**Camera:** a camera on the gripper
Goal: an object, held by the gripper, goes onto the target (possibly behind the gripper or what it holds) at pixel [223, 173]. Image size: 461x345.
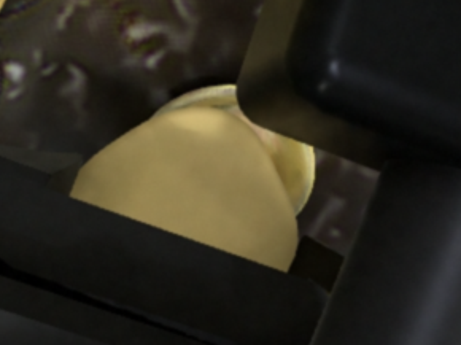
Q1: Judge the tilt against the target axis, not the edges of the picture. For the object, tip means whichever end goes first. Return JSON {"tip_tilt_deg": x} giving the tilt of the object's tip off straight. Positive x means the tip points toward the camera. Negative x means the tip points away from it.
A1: {"tip_tilt_deg": -3.2}
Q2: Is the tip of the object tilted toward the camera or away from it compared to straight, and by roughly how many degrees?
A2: Away from the camera, 3.2°
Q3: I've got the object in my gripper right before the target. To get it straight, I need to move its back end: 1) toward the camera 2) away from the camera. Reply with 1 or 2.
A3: 2
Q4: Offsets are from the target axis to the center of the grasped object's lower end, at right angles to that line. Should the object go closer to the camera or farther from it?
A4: Closer
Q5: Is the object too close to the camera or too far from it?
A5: Too far
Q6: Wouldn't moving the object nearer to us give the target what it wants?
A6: Yes
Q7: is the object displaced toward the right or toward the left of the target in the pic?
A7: toward the left
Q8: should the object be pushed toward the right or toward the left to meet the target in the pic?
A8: toward the right
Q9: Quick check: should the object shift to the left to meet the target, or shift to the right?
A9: It should shift to the right.
